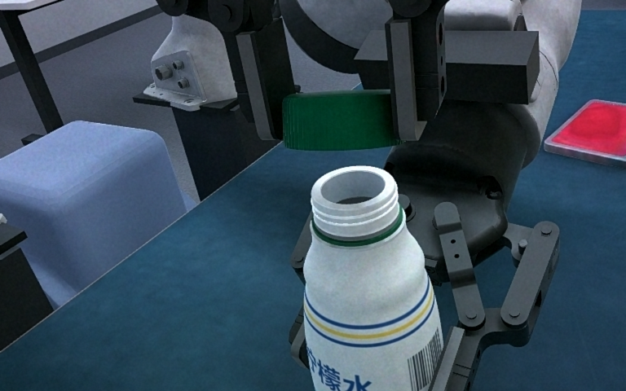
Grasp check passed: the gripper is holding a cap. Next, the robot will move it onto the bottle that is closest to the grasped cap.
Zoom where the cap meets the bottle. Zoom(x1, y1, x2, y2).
zoom(230, 70, 490, 330)
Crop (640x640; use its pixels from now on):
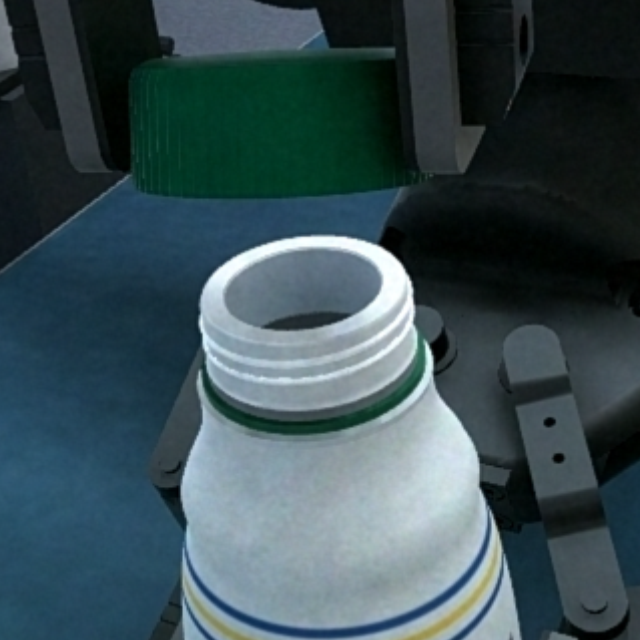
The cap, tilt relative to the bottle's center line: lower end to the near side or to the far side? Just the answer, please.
Near side
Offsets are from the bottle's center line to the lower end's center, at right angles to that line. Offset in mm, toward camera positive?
20 mm
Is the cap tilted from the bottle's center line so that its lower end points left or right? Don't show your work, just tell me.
Left
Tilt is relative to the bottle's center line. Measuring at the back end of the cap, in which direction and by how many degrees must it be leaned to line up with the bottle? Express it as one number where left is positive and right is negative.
+5.8°
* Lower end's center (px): (282, 179)
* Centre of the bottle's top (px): (302, 286)
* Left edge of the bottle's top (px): (197, 300)
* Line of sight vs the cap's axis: 83.7 deg
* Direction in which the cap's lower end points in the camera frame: [0.05, 0.98, 0.20]
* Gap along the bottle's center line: 2.9 cm
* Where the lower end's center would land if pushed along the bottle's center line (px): (306, 353)
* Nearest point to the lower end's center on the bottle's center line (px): (279, 122)
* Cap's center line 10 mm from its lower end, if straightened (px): (273, 114)
